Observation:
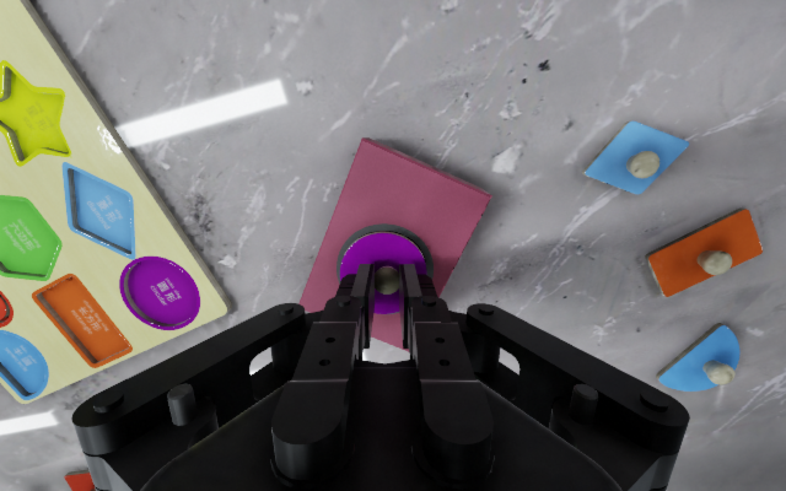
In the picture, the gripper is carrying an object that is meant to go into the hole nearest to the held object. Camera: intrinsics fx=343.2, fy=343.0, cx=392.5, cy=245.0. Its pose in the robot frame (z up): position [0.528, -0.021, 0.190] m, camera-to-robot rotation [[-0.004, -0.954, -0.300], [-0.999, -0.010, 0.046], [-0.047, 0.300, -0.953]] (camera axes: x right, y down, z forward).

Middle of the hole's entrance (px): x=384, y=270
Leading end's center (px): x=383, y=272
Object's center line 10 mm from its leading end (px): x=383, y=280
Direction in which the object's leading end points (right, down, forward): [-0.01, -0.29, 0.96]
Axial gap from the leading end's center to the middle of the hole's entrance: 5.1 mm
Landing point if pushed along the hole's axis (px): x=384, y=268
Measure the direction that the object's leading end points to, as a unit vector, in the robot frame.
[-0.01, 0.05, -1.00]
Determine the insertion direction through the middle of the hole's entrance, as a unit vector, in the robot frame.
[0.00, 0.00, -1.00]
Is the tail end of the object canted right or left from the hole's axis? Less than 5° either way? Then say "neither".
neither
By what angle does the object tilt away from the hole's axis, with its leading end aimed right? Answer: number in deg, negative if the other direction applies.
-3
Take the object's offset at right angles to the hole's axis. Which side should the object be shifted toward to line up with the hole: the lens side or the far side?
the far side
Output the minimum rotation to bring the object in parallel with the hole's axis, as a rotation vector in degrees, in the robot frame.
[-3, -1, 0]
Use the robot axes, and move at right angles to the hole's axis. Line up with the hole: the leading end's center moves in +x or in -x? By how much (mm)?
-x, 1.2 mm
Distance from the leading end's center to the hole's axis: 1.3 mm
